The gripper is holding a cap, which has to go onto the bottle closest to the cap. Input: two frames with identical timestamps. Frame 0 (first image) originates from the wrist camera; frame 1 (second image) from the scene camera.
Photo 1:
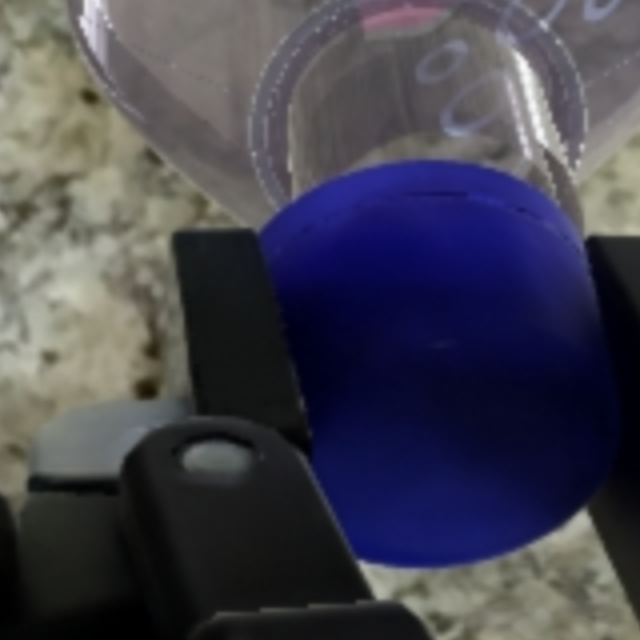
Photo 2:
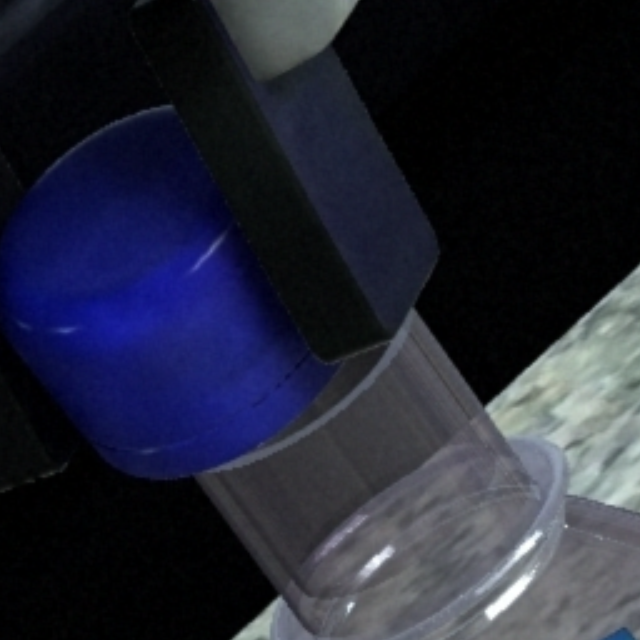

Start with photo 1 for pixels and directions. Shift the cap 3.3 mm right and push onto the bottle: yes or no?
No. Swing the cap's tail end 15 degrees towards the camera, pivoting on its leading end. Then make that move, and push it straight on.
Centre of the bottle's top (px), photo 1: x=439, y=240
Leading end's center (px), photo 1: x=409, y=287
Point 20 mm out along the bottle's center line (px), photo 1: x=466, y=369
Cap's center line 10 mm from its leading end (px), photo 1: x=425, y=376
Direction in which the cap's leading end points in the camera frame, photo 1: [-0.03, -0.63, 0.77]
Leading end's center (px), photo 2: x=229, y=350
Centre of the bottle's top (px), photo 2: x=295, y=380
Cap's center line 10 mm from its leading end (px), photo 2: x=170, y=281
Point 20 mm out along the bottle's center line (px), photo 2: x=175, y=212
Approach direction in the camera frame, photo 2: [0.52, 0.76, 0.38]
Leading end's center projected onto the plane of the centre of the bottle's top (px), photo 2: x=265, y=400
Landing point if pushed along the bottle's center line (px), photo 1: x=403, y=250
